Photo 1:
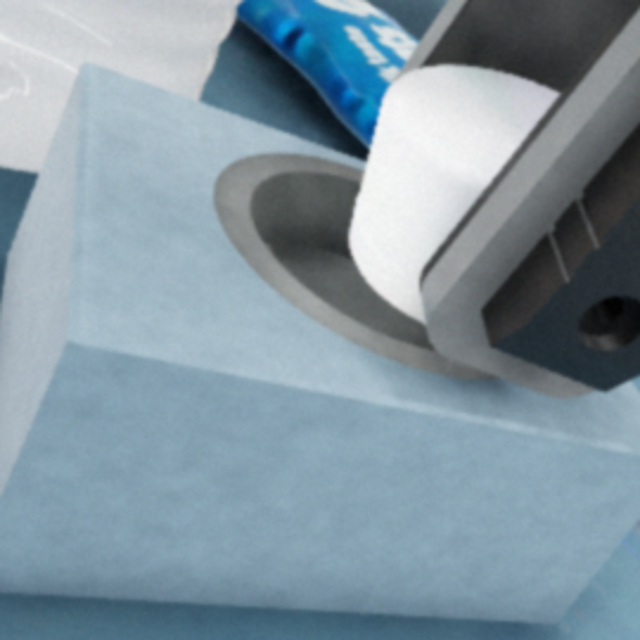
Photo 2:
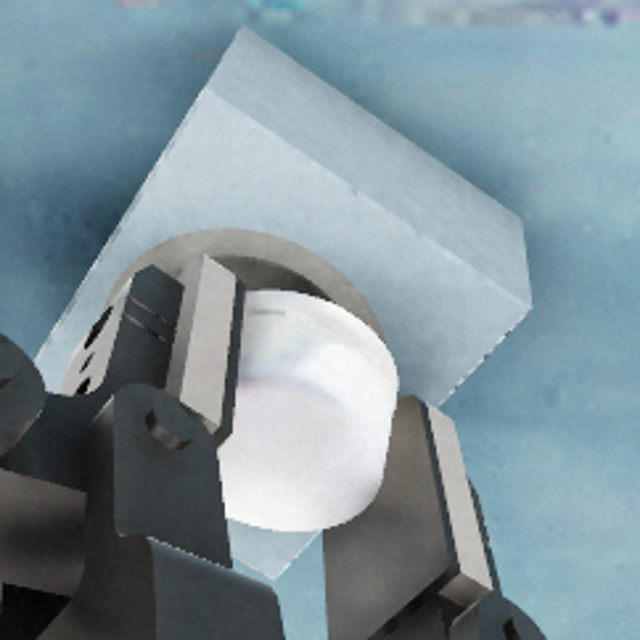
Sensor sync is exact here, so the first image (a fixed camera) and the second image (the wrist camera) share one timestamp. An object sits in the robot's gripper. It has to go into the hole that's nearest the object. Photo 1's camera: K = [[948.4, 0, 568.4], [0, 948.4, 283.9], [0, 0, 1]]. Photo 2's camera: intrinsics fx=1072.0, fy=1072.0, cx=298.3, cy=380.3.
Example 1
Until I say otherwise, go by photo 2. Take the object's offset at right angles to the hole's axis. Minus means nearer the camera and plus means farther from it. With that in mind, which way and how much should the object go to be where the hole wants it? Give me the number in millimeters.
+4.8 mm
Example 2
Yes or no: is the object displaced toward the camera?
Yes
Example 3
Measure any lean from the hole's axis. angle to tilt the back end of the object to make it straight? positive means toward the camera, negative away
+12.4°
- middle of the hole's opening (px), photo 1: x=391, y=256
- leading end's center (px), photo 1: x=470, y=265
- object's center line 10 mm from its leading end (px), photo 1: x=498, y=196
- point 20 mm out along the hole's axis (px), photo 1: x=471, y=116
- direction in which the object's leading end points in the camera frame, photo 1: [-0.37, 0.77, 0.52]
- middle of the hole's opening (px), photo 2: x=243, y=361
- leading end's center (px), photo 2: x=293, y=365
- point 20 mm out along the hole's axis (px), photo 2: x=218, y=442
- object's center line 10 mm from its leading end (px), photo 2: x=280, y=416
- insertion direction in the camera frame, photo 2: [0.12, -0.55, 0.83]
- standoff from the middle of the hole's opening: 4.7 mm
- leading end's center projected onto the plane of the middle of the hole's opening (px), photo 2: x=297, y=348
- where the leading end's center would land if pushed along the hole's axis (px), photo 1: x=452, y=296
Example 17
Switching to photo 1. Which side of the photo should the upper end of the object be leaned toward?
The right.
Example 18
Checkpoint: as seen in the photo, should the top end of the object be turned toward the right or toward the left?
right
